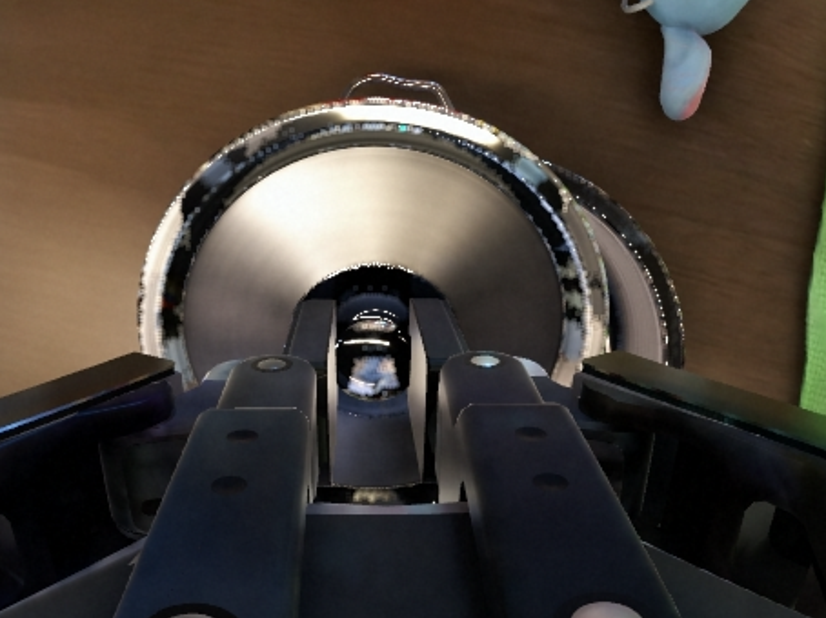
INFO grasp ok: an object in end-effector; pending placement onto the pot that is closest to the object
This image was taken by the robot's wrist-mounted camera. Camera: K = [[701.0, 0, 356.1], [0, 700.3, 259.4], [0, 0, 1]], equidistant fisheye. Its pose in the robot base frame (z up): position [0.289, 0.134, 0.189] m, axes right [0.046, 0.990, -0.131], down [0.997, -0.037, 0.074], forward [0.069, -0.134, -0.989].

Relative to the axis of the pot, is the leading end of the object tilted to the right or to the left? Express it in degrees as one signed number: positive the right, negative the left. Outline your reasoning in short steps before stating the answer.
Leading end at (373, 336)
10 mm back along its center line: (374, 359)
If it were straight, that would be at (368, 345)
The difference has a component of 5.8 px to the right
At about 5.13 px/mm, that's 5.8 / 5.13 = 1.1 mm
Its tail end leans asin(1.1 / 10) = 6° that way, so its leading end points to the left
Final answer: -6
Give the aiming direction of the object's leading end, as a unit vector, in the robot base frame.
[-0.29, -0.10, -0.95]
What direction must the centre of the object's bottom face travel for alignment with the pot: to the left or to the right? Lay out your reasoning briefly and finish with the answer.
Leading end at (373, 336), pot at (477, 370)
Gap along the axis ≈ 15.2 mm
Pushed straight on, it lands at (380, 324)
Its miss has a component of 97.6 px to the left
Scale that way ≈ 4.37 px/mm
Offset = 97.6 / 4.37 = 22.3 mm
Final answer: right
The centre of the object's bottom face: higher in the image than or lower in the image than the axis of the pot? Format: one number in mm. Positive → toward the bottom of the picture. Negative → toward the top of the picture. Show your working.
Leading end at (373, 336), pot at (477, 370)
Gap along the axis ≈ 15.2 mm
Pushed straight on, it lands at (380, 324)
Its miss has a component of 44.2 px toward the top of the picture
Scale that way ≈ 4.28 px/mm
Offset = 44.2 / 4.28 = 10.3 mm
Final answer: -10.3
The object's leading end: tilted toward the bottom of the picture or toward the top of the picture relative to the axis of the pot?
up
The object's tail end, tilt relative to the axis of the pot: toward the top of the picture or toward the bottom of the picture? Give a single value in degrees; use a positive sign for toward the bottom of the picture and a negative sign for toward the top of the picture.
16
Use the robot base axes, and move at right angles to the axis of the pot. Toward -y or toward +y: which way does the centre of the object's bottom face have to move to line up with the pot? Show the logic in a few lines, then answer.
Move to the right ≈ 22.3 mm, along [0.05, 1.00, 0.00]
Move toward the bottom of the picture ≈ 10.3 mm, along [1.00, -0.05, 0.00]
y: 22.3 × 1.0 + 10.3 × -0.05 = 21.8 mm
Final answer: +y
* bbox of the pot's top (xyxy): [265, 149, 685, 563]
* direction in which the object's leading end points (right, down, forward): [0.01, -0.35, 0.94]
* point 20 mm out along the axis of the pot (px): (481, 392)
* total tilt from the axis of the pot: 18 degrees
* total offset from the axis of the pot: 24.6 mm
